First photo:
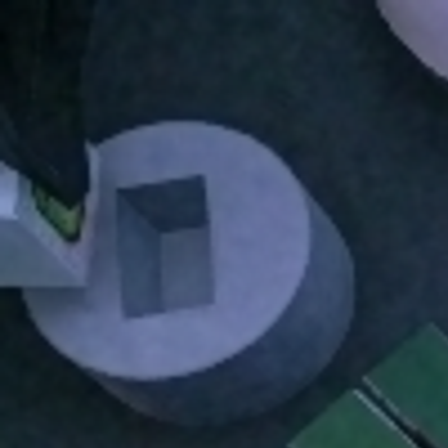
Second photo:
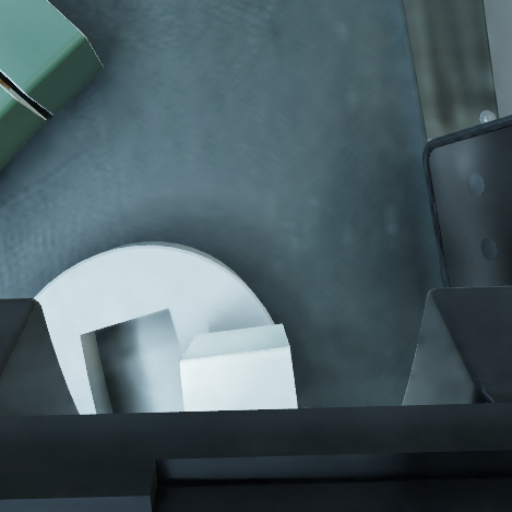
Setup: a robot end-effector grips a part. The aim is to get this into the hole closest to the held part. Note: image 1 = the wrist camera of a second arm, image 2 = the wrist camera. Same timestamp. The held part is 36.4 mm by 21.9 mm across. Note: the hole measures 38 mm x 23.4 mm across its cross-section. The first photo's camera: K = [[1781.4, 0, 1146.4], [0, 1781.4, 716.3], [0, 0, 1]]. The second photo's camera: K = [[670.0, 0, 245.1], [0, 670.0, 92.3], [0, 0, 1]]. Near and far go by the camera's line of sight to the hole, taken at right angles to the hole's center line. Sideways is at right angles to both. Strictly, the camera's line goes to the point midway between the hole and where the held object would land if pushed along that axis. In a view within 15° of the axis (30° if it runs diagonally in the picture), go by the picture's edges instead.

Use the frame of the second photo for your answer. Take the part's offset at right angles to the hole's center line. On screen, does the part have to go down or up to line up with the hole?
Up
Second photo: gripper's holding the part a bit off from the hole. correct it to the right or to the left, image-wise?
to the left
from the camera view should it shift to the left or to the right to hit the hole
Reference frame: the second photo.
to the left
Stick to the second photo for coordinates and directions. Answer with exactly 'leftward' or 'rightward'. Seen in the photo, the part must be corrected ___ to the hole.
leftward
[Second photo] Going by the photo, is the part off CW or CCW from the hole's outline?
It's off 9° CW.
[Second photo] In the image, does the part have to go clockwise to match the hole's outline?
No.
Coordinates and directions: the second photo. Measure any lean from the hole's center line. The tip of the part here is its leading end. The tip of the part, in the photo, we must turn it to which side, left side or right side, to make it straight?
left
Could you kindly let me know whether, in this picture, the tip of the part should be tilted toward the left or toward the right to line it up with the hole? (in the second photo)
The tip should be tilted toward the left.
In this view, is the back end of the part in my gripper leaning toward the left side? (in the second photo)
Yes
